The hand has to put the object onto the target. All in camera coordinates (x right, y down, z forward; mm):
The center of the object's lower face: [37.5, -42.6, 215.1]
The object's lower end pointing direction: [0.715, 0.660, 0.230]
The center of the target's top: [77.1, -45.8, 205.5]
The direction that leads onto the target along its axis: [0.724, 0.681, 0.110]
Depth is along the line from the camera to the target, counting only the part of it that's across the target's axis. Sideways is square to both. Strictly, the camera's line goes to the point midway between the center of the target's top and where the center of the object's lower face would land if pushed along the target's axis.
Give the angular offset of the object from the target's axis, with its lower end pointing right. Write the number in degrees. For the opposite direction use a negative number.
-2

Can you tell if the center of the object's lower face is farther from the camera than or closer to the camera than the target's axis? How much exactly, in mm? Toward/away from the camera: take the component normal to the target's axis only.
Farther, 2 mm

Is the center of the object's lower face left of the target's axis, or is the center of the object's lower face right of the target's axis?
Left

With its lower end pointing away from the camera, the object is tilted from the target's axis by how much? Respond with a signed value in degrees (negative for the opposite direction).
7
